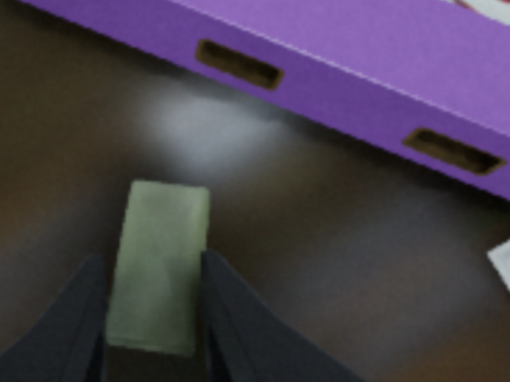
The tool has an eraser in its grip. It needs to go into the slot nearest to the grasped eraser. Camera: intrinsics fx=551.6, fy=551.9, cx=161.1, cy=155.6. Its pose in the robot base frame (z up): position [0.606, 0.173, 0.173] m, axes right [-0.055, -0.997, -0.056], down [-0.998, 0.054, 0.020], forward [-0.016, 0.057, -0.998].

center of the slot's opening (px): (238, 65)
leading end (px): (171, 189)
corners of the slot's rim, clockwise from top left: (204, 39), (281, 70), (270, 89), (197, 60)
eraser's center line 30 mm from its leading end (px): (152, 317)
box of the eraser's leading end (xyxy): [132, 177, 211, 201]
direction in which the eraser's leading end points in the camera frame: [0.14, -0.85, 0.51]
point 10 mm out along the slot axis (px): (225, 96)
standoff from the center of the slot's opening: 37 mm
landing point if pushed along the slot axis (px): (222, 69)
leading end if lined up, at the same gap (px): (187, 188)
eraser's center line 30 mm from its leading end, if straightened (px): (119, 311)
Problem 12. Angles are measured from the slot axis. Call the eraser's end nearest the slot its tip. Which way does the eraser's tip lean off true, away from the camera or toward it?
Away
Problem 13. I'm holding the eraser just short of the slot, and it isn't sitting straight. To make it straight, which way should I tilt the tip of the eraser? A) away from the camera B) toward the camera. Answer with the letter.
B
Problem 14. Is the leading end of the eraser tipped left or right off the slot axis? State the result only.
left
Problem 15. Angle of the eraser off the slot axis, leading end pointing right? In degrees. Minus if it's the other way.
-13
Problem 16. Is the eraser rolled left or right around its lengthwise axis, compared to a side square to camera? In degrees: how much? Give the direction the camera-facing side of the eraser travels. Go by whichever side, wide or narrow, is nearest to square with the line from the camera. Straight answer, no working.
left, 3 degrees
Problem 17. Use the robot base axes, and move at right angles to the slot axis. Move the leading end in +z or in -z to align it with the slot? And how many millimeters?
+z, 4 mm
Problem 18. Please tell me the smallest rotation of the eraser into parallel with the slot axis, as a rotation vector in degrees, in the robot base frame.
[-8, -3, -12]
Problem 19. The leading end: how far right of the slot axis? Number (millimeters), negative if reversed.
-3
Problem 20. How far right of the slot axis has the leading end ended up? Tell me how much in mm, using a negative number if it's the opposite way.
-3
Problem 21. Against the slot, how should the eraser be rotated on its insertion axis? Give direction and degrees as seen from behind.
Clockwise 9°
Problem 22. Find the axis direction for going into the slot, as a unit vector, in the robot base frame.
[0.80, -0.39, -0.45]
